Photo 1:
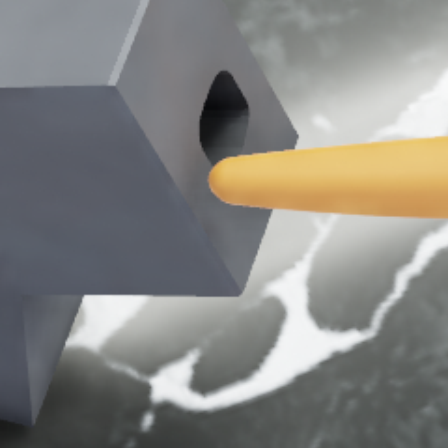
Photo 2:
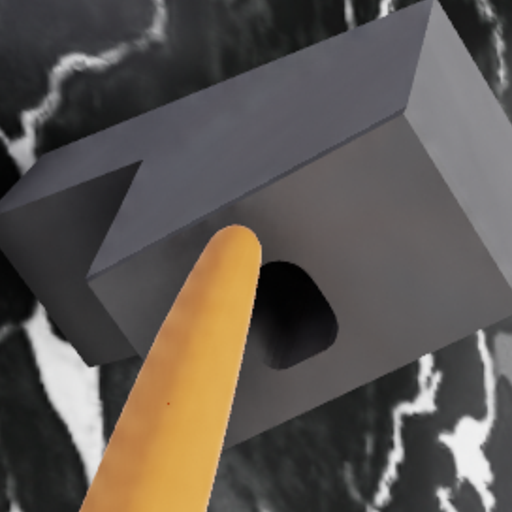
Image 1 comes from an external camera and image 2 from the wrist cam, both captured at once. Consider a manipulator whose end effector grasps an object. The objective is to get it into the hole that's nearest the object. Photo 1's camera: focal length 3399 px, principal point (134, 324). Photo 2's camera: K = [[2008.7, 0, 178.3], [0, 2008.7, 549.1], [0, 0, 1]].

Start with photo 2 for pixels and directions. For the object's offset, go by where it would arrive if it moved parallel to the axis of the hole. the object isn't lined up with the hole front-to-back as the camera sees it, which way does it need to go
back, away from the camera
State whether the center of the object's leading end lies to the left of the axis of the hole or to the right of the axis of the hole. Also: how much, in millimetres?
left, 5 mm
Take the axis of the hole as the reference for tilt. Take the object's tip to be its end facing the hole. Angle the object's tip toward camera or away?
away
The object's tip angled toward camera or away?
toward
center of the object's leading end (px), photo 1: (209, 180)
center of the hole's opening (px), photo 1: (224, 125)
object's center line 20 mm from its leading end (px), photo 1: (418, 175)
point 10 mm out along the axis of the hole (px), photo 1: (319, 123)
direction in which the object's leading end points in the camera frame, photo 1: [-0.94, 0.01, 0.35]
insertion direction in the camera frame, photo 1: [-0.87, -0.01, 0.49]
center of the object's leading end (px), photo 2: (241, 235)
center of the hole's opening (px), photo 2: (278, 316)
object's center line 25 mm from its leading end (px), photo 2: (172, 436)
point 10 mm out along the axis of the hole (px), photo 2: (259, 376)
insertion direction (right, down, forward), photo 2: [0.19, -0.57, 0.80]
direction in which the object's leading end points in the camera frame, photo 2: [0.22, -0.69, 0.69]
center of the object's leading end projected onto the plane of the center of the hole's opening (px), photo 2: (245, 223)
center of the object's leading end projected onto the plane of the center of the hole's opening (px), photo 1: (189, 181)
